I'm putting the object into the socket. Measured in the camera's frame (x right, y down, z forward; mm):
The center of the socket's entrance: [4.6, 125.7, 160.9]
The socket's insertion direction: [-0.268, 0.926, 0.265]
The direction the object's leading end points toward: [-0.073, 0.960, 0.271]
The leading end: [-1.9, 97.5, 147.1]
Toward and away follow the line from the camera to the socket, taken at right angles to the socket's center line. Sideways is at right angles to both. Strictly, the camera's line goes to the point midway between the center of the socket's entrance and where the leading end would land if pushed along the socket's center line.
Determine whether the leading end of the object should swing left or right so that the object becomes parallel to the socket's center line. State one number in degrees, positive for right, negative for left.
-11
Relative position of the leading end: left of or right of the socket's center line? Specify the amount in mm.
left, 11.9 mm
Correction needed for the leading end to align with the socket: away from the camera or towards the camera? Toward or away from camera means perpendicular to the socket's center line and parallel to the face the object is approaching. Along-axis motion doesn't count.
away
